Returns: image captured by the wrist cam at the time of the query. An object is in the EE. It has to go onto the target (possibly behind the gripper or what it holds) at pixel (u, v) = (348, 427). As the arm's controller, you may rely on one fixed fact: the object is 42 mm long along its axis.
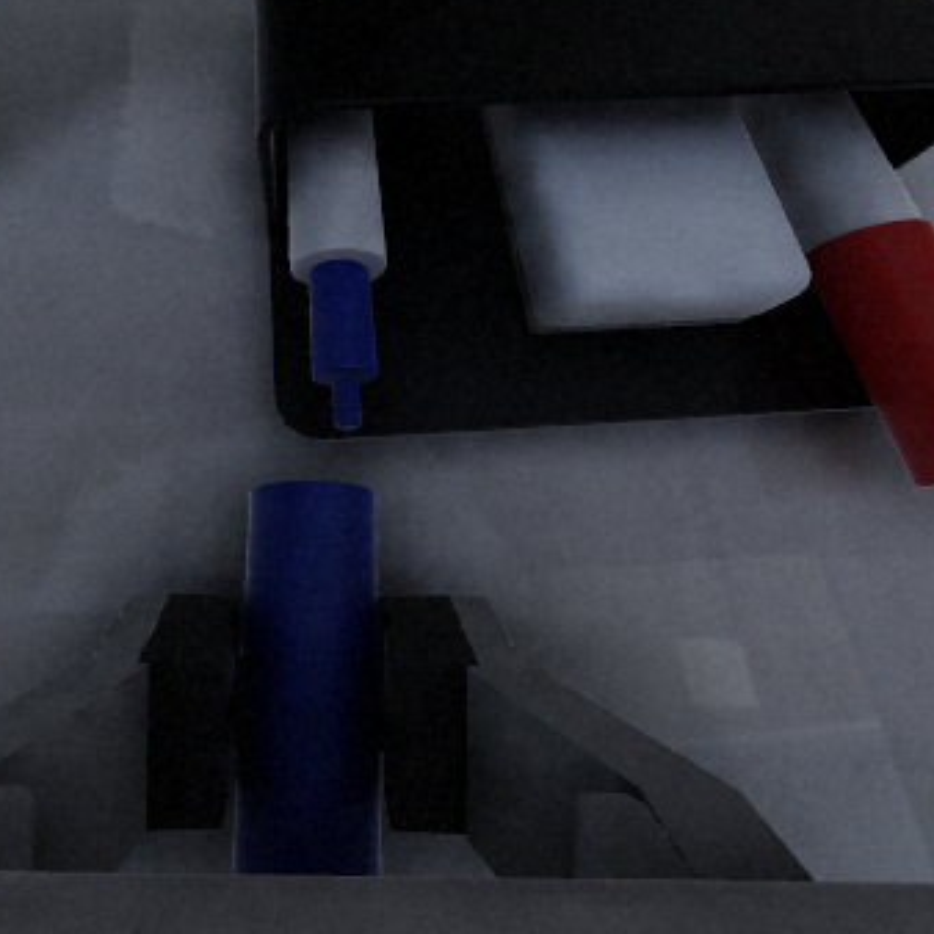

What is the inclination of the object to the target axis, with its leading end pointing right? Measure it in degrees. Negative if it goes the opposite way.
+4
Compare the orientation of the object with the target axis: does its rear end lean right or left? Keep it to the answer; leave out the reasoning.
left
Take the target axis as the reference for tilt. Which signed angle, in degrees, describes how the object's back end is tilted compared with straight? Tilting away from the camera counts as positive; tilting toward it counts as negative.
-7°
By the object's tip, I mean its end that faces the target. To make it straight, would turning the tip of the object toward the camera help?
Yes
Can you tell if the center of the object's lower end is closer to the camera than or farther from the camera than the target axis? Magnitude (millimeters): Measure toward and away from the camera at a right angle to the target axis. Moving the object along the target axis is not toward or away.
Can't tell exactly from this view: somewhere between 8.0 mm closer and 3.0 mm farther. A closer look or another angle would help.
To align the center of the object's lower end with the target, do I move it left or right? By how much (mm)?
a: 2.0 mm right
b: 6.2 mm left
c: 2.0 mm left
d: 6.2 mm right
d
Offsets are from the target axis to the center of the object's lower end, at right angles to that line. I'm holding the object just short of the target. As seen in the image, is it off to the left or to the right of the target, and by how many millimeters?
To the left, 6.2 mm
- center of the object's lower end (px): x=312, y=494
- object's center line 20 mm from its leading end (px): x=310, y=652
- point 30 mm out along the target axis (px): x=365, y=649
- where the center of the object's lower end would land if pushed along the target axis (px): x=309, y=429
